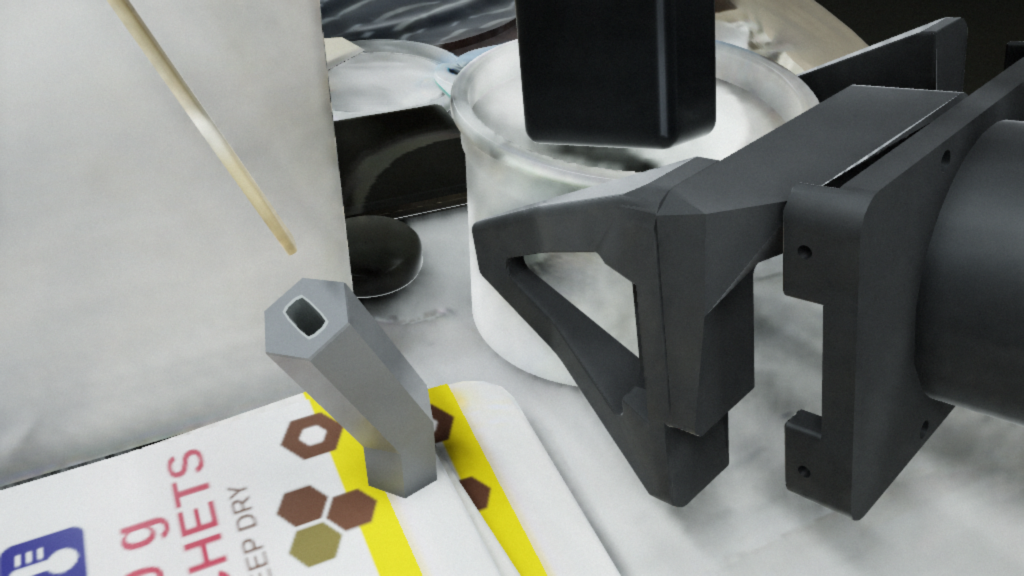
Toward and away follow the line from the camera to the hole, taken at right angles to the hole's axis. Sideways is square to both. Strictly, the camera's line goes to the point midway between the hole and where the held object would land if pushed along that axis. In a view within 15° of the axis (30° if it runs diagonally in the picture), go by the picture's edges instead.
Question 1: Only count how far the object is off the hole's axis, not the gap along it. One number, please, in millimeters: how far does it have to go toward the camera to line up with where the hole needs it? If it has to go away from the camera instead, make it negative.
+1.9 mm
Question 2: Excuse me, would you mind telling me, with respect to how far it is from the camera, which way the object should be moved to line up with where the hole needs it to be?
Nearer the camera
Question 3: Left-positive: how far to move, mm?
5.8 mm
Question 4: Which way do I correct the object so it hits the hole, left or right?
left
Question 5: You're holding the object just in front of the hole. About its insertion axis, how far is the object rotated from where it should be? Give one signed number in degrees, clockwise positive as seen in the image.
+15°
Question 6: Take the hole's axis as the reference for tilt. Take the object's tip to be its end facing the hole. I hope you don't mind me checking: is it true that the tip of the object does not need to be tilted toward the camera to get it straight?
Yes
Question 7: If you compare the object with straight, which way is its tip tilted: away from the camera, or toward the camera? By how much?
Toward the camera, 14 degrees
